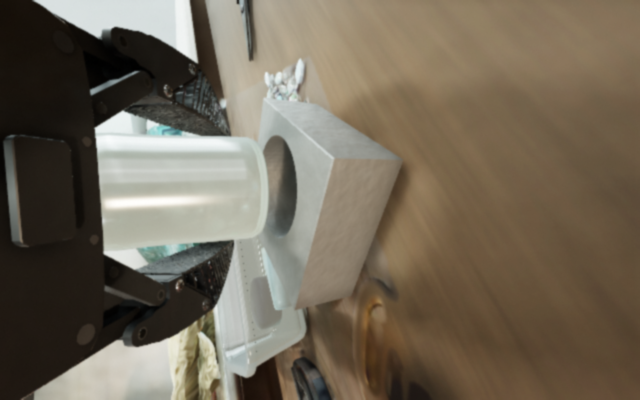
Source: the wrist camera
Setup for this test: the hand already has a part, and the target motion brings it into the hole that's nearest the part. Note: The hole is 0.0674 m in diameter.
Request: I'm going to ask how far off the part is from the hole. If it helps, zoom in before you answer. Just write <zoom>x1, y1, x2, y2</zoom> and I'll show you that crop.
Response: <zoom>20, 40, 340, 360</zoom>
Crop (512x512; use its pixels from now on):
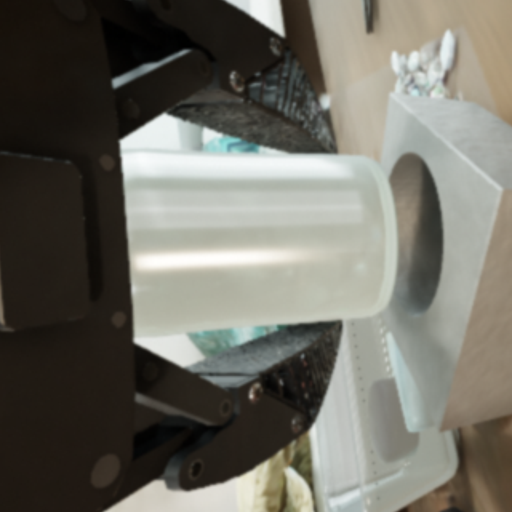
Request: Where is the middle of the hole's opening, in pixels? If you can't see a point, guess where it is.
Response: [408, 235]
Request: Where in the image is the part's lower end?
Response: [380, 236]
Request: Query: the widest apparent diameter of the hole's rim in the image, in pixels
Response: 164 px
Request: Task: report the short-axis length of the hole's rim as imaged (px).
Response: 60 px
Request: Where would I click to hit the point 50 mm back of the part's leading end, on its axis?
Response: [249, 240]
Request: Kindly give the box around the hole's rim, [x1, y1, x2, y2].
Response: [382, 152, 443, 316]
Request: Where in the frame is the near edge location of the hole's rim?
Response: [443, 234]
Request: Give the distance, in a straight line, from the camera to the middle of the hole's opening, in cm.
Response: 19.8 cm
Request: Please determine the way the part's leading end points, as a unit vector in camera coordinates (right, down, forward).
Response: [0.90, -0.05, 0.43]
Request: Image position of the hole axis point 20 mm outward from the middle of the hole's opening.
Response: [360, 236]
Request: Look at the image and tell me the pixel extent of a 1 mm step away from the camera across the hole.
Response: 0.9
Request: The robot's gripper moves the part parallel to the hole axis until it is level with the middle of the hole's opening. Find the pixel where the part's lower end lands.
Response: [400, 236]
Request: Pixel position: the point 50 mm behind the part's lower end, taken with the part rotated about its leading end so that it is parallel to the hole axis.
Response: [249, 240]
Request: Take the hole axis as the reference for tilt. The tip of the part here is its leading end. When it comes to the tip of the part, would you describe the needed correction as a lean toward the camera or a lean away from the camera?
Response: Away
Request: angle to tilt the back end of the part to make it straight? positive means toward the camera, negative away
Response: +4°
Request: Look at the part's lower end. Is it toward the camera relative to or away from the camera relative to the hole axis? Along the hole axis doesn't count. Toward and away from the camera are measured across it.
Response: Away
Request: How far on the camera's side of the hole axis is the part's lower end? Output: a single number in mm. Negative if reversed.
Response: -10.2
